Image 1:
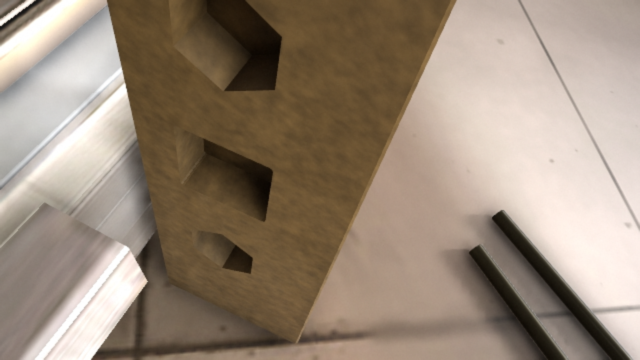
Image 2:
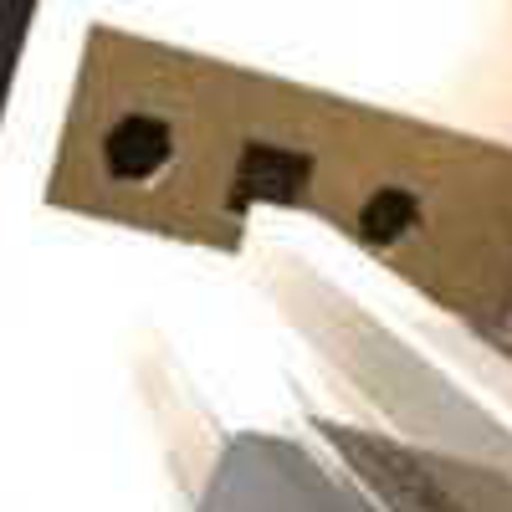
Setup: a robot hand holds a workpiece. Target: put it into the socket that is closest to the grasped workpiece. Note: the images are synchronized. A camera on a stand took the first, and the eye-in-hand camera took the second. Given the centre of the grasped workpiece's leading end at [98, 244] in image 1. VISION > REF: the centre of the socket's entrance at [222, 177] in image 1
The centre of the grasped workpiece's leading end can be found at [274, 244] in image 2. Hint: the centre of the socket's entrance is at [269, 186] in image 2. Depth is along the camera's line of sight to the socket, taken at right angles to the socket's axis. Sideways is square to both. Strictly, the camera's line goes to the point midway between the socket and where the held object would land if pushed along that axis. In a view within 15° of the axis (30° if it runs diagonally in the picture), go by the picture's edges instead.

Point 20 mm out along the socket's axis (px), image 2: [284, 195]
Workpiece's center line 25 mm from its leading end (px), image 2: [298, 265]
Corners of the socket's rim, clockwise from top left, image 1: [173, 124], [273, 169], [265, 222], [180, 183]
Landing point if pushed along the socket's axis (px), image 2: [251, 227]
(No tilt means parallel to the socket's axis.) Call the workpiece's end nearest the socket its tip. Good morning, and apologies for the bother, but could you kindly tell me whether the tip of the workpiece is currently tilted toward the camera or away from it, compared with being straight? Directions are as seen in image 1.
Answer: Toward
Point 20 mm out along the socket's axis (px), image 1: [183, 233]
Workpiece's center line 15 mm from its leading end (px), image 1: [53, 298]
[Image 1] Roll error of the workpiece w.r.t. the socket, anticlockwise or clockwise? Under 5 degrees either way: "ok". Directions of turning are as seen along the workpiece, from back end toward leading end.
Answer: ok
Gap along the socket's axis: 32.6 mm
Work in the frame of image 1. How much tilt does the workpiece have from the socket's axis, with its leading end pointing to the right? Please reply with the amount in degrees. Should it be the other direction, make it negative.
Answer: 1
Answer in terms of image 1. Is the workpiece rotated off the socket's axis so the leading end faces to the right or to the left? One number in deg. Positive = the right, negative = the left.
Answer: 1
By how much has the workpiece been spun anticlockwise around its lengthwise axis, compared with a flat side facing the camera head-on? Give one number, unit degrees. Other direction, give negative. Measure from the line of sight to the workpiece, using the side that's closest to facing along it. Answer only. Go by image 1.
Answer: 27
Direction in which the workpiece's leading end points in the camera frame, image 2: [-0.30, -0.32, 0.90]
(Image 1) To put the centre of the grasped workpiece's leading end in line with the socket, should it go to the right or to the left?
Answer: Right
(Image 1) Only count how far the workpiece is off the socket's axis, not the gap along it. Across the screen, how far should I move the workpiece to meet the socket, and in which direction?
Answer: 15.1 mm to the right
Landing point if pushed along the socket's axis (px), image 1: [173, 150]
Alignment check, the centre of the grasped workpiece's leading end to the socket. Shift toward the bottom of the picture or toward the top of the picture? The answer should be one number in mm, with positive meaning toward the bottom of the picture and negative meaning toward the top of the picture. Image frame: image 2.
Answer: -14.2
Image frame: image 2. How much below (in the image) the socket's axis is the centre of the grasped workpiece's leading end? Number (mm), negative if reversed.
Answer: 14.2
